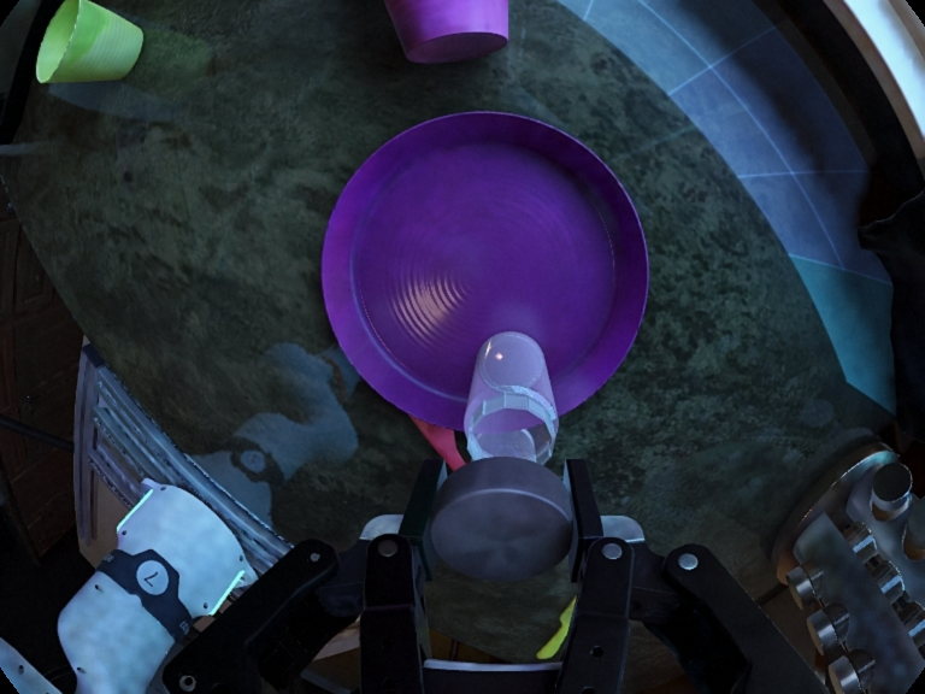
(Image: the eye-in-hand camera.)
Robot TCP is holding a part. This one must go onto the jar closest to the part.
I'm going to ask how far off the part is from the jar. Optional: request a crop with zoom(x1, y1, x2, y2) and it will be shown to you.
zoom(370, 300, 640, 570)
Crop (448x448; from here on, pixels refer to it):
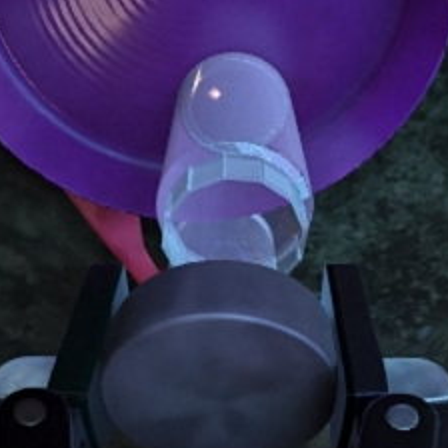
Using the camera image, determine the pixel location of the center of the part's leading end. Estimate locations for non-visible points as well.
(221, 345)
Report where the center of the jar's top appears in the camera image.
(234, 238)
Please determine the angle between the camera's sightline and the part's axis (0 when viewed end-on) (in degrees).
44.8°
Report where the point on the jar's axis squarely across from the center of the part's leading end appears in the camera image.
(233, 354)
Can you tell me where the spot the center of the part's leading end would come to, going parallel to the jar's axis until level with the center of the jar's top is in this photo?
(225, 230)
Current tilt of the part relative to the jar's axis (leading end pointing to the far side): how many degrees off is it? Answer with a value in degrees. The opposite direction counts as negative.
-1.4
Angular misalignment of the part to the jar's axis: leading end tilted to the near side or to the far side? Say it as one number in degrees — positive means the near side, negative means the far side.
1.4
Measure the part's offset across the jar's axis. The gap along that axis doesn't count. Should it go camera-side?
No.
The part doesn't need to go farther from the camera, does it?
Yes, it does.
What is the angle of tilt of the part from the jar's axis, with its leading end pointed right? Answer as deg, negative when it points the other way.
0.6
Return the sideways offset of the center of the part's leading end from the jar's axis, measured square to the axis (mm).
3.5 mm
